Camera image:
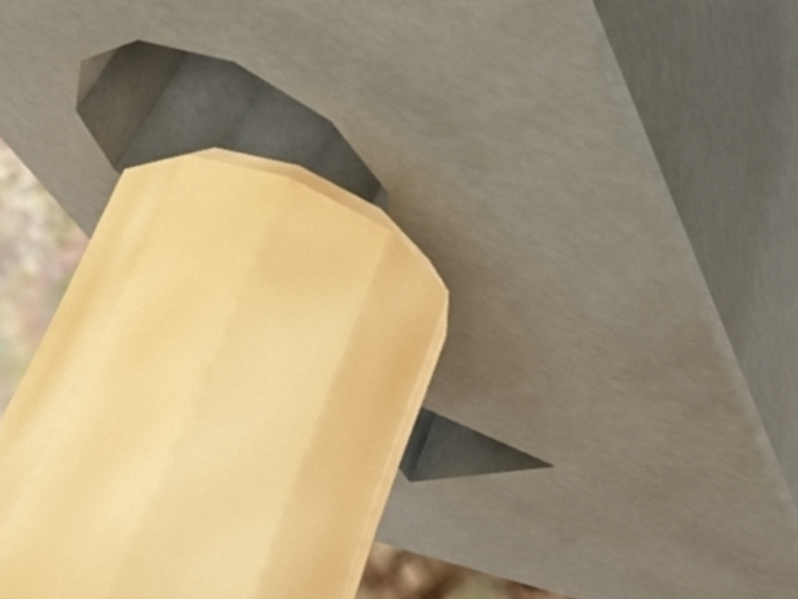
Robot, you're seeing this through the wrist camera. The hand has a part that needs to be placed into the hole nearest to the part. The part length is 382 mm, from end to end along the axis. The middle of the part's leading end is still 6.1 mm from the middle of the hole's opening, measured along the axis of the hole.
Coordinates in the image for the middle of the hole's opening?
[228, 164]

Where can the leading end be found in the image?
[289, 236]

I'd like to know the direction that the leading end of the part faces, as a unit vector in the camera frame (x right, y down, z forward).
[0.36, -0.77, 0.53]

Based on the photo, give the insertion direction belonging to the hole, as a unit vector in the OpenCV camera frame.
[0.42, -0.72, 0.55]

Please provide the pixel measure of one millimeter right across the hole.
10.1

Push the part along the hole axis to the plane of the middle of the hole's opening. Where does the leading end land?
[315, 184]

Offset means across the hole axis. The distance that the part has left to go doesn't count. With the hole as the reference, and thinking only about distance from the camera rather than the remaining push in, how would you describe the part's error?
Closer to the camera than the target

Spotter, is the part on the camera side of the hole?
Yes

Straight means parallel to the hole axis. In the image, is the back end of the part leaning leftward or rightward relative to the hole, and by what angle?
Rightward, 4.0°

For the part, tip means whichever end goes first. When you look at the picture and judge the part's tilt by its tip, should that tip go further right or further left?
The tip should go further right.

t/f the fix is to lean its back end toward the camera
true

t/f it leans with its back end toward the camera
false

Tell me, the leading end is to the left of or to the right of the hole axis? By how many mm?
8.4 mm right

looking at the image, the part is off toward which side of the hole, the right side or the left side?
the right side
